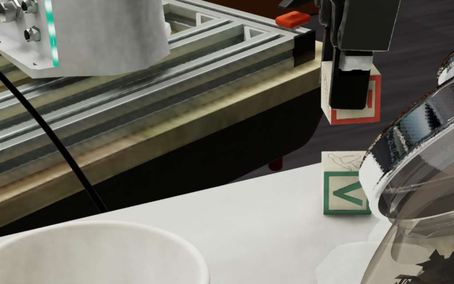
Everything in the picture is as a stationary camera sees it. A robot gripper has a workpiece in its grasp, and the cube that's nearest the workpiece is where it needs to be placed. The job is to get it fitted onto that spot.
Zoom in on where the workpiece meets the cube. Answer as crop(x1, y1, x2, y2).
crop(260, 70, 420, 230)
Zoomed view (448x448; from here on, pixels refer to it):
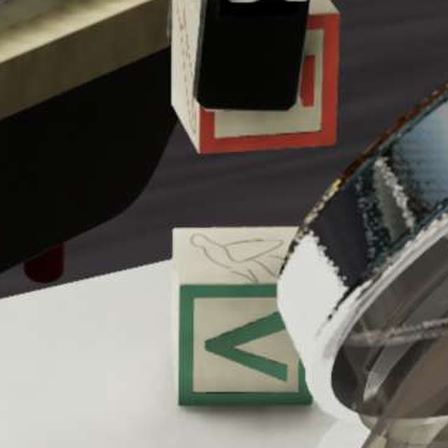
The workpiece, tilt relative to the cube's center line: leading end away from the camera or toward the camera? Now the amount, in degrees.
1° toward
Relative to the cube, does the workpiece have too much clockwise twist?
No.
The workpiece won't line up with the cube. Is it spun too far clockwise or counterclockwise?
It's spun 9° too far counterclockwise.
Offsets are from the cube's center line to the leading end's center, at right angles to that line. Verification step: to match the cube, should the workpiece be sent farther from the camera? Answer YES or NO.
YES
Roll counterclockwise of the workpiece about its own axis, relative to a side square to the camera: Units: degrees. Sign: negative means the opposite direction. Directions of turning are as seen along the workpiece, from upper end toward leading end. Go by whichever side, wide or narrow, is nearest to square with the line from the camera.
13
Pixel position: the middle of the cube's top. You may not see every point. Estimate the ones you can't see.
[242, 254]
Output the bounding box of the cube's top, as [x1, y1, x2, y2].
[171, 225, 317, 284]
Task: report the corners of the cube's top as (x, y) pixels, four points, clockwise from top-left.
[171, 226], [305, 225], [317, 283], [177, 284]
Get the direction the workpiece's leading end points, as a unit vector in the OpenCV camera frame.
[0.02, 0.92, 0.38]
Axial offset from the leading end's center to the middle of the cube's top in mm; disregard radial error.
31.4 mm
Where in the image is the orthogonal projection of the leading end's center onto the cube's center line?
[245, 121]
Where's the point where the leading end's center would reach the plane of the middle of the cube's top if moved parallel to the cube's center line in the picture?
[249, 257]
